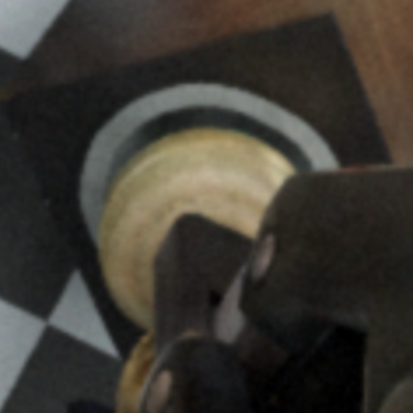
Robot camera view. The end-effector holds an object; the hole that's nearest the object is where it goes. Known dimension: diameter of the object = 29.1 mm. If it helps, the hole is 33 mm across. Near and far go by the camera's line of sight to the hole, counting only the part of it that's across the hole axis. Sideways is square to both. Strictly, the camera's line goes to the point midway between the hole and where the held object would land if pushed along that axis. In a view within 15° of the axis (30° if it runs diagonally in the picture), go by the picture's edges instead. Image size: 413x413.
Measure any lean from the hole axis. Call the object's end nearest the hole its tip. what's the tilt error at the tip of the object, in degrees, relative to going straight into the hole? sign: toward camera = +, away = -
-11°

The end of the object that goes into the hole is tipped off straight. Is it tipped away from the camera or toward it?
away

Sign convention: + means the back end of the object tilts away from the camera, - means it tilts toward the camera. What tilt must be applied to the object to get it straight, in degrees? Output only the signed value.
+11

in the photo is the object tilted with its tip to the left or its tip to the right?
left

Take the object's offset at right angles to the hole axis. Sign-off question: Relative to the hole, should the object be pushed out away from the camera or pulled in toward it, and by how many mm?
Out away from the camera, 1.5 mm

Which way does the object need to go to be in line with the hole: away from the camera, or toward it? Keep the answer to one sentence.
It needs to go away from the camera.
